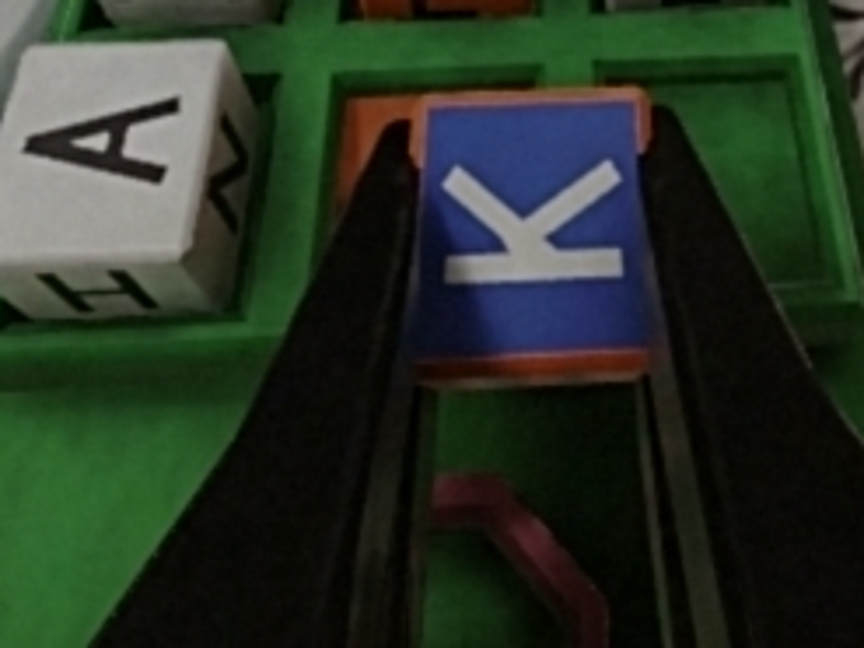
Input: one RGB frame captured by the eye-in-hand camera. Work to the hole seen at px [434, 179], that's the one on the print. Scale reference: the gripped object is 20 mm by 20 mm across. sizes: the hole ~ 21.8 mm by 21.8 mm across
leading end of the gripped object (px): [532, 256]
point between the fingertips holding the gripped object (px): [532, 169]
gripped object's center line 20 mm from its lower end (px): [533, 220]
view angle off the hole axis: 18°
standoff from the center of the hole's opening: 8.7 mm
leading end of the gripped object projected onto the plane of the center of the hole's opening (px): [532, 282]
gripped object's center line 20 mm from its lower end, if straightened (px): [533, 184]
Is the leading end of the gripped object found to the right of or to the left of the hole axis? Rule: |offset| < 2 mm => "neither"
right
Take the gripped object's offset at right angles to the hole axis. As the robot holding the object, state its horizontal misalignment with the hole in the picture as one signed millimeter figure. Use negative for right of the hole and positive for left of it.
-8.8 mm
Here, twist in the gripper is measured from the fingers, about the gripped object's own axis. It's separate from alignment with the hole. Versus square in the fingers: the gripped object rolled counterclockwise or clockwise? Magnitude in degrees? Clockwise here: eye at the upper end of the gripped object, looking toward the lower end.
0°
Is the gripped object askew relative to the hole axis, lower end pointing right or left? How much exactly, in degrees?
right, 1°
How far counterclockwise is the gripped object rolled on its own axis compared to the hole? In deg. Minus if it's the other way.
0
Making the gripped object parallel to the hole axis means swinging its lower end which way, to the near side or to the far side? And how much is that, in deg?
near side, 7°
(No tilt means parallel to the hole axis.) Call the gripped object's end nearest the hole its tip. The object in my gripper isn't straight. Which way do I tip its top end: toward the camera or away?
Away from the camera.
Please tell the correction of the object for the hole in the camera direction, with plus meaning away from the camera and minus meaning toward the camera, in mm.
+11.2 mm
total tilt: 7°
